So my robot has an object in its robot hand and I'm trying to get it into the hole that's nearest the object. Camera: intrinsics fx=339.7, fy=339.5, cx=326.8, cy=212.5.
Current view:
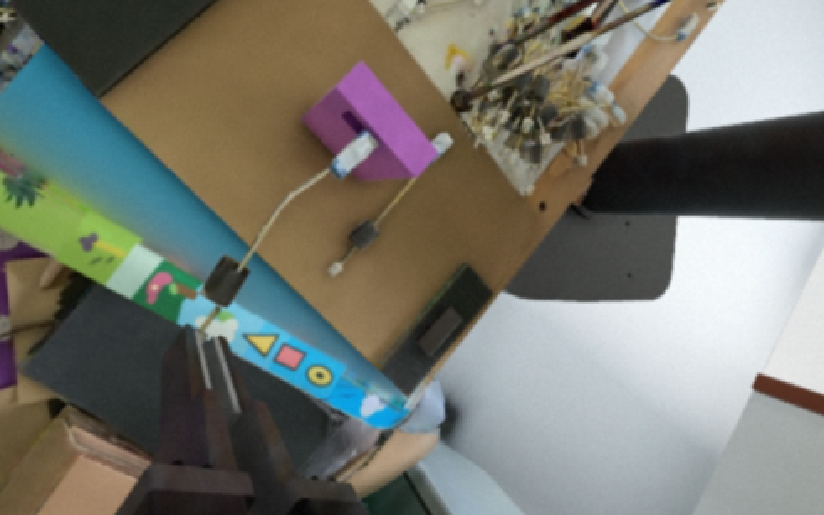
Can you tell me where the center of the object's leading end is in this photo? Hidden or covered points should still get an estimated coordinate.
[369, 138]
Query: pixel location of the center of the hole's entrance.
[355, 124]
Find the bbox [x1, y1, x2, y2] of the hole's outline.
[340, 109, 370, 137]
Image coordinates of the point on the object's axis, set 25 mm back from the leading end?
[340, 170]
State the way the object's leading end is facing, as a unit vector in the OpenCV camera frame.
[0.66, -0.74, 0.16]
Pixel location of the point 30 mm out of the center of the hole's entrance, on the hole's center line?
[319, 161]
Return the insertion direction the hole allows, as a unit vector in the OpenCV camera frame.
[0.66, -0.73, 0.15]
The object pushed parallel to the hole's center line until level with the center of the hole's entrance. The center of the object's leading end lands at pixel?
[371, 135]
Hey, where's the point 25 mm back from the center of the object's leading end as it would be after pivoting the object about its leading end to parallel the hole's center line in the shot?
[339, 170]
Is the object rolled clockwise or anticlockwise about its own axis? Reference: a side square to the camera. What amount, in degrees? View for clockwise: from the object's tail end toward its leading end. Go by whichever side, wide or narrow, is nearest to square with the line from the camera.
Hard to tell from this view: probably between 30.0° clockwise and 7.0° anticlockwise. A closer look or another angle would help.
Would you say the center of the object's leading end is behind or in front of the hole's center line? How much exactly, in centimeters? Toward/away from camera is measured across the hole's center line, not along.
Hard to tell from this view: somewhere between 1.10 cm in front and 0.00 cm. I'd look again from closer, or from another side.
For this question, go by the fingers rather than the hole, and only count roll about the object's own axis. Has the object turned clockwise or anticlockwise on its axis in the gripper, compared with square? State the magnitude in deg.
Unclear from this view: somewhere between 14.0° anticlockwise and 51.0° anticlockwise. A closer look or another angle would help.
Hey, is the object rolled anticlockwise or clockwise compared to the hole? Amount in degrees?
Hard to tell from this view: probably between 23.0° clockwise and 15.0° anticlockwise. I'd look again from closer, or from another side.
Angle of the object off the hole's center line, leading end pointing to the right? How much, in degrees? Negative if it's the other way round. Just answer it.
-0.4
